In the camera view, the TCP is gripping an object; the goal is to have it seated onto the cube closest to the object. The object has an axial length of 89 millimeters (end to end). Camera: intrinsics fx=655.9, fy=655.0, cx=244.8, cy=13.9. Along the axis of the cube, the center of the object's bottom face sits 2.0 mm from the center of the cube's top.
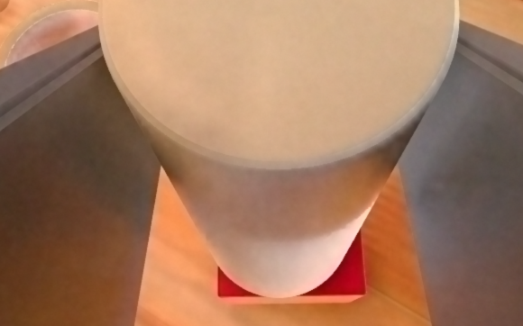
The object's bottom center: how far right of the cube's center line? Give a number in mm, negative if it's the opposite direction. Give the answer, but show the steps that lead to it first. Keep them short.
Bottom at (277, 219), cube at (288, 220)
Gap along the axis ≈ 2.0 mm
Pushed straight on, it lands at (277, 221)
Its miss has a component of 11.5 px left
Scale that way ≈ 4.99 px/mm
Offset = 11.5 / 4.99 = 2.3 mm
So: -2.3

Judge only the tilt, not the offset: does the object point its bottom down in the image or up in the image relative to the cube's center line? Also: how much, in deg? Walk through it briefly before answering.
Bottom at (277, 219)
50 mm back along its center line: (277, 141)
If it were straight, that would be at (278, 153)
The difference has a component of 11.1 px up in the image
At about 7.51 px/mm, that's 11.1 / 7.51 = 1.5 mm
Its tail end leans asin(1.5 / 50) = 2° that way, so its bottom points down in the image
So: 2° down

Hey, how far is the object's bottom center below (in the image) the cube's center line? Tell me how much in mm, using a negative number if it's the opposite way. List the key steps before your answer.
Bottom at (277, 219), cube at (288, 220)
Gap along the axis ≈ 2.0 mm
Pushed straight on, it lands at (277, 221)
Its miss has a component of 0.6 px down in the image
Scale that way ≈ 5.15 px/mm
Offset = 0.6 / 5.15 = 0.1 mm
So: 0.1
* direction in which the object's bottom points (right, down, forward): [0.04, 0.48, 0.88]
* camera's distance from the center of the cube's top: 13.8 cm
